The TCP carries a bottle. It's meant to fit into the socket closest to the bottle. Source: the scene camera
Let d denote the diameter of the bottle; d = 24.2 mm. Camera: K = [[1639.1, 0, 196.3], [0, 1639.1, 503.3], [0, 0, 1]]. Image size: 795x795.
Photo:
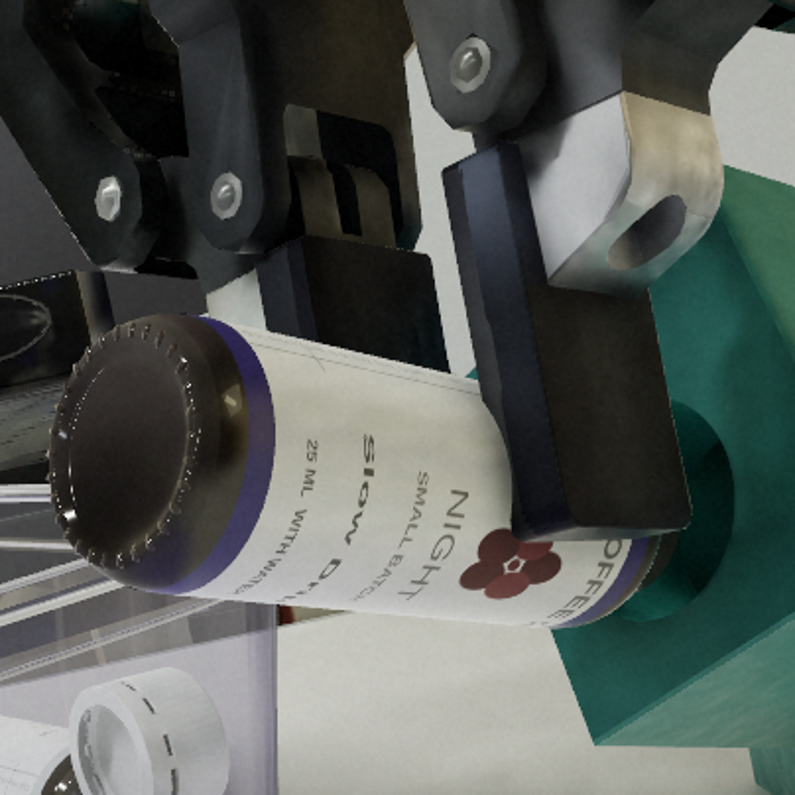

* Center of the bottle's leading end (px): [617, 525]
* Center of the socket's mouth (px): [642, 508]
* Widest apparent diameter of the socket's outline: 225 px
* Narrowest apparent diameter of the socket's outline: 173 px
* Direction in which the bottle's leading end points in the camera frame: [0.76, 0.10, 0.64]
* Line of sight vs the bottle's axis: 36°
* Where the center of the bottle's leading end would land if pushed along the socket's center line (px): [649, 529]
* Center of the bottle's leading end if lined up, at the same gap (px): [609, 504]

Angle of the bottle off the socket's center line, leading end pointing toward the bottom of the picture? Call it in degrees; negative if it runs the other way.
1

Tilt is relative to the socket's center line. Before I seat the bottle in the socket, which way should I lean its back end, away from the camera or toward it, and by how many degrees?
Away from the camera, by 7 degrees.

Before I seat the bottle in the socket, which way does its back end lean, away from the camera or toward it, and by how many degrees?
Toward the camera, by 7 degrees.

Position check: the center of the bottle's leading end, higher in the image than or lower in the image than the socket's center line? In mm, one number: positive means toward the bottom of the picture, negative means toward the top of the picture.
2

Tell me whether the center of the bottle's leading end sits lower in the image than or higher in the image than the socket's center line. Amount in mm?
2 mm lower

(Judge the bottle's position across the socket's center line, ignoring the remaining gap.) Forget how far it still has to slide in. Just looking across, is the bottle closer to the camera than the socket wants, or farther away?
closer

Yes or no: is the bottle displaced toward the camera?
Yes
